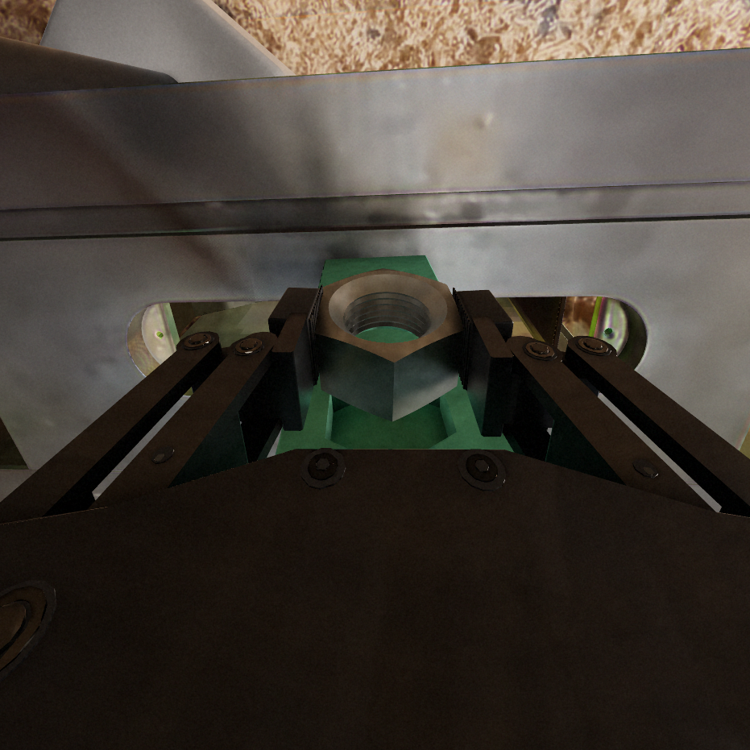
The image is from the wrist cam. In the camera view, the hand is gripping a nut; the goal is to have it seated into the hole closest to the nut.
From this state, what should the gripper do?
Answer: Swing the nut's rear end 7° away from the viewer, pivoting on its leading end. Shift the nut 8.8 mm away from the viewer. Then guide it straight in.
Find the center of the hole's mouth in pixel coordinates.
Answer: [388, 407]
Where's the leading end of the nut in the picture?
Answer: [386, 362]
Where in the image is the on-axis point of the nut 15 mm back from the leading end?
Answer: [387, 316]
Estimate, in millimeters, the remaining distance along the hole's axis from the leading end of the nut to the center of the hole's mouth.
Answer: 23.8 mm
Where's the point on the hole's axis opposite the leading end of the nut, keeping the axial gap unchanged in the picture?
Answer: [386, 343]
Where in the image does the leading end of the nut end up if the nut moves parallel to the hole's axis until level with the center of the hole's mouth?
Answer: [388, 429]
